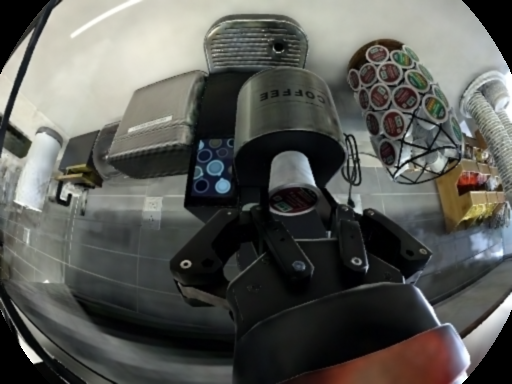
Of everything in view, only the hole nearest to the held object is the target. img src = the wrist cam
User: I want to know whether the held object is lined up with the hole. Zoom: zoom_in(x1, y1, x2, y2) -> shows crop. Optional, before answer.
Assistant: zoom_in(230, 90, 380, 240)
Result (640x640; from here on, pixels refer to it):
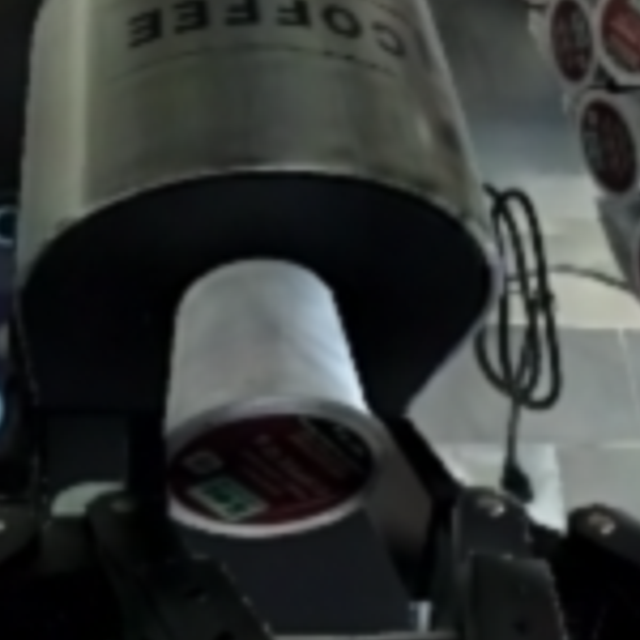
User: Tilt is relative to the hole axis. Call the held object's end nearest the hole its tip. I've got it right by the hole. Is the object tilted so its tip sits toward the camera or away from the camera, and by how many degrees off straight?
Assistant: Tip away from the camera, 16°
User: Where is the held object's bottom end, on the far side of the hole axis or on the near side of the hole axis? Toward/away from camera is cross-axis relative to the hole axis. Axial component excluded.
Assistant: near side
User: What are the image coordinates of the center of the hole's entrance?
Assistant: [254, 317]
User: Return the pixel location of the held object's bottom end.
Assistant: [254, 311]
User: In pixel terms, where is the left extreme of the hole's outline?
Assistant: [145, 326]
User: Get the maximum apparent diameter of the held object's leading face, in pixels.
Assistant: 152
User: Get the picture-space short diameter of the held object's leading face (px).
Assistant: 104
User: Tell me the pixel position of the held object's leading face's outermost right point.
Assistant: [330, 304]
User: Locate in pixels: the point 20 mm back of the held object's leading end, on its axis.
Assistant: [261, 377]
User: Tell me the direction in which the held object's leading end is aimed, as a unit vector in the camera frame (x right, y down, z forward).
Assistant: [0.04, -0.82, 0.58]
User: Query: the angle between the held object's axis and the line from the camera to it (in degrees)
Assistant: 46
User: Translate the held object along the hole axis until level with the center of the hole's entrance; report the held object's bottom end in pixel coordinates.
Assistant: [252, 282]
